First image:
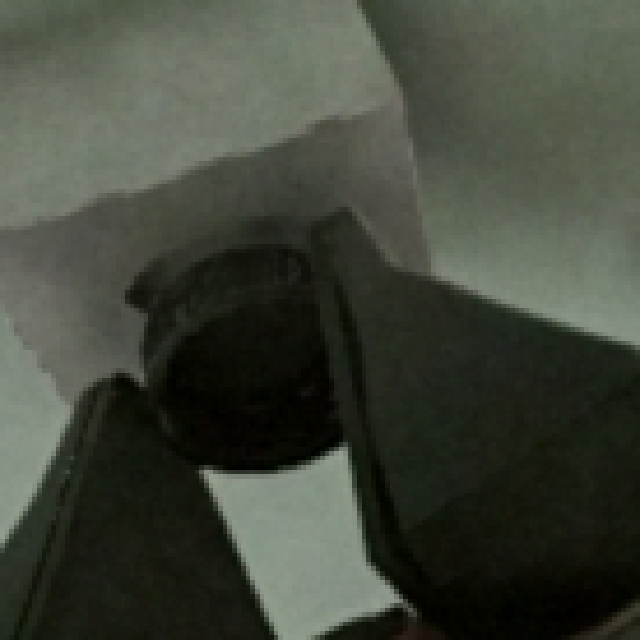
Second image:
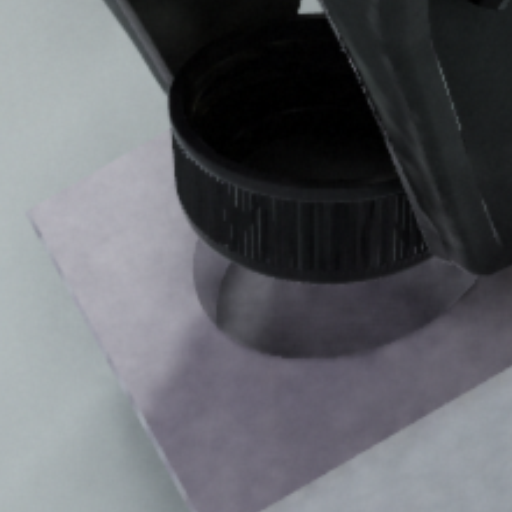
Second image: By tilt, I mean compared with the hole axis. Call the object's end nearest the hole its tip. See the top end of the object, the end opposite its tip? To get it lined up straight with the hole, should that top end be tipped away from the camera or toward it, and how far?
Toward the camera, 4 degrees.
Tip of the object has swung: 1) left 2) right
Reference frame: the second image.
1
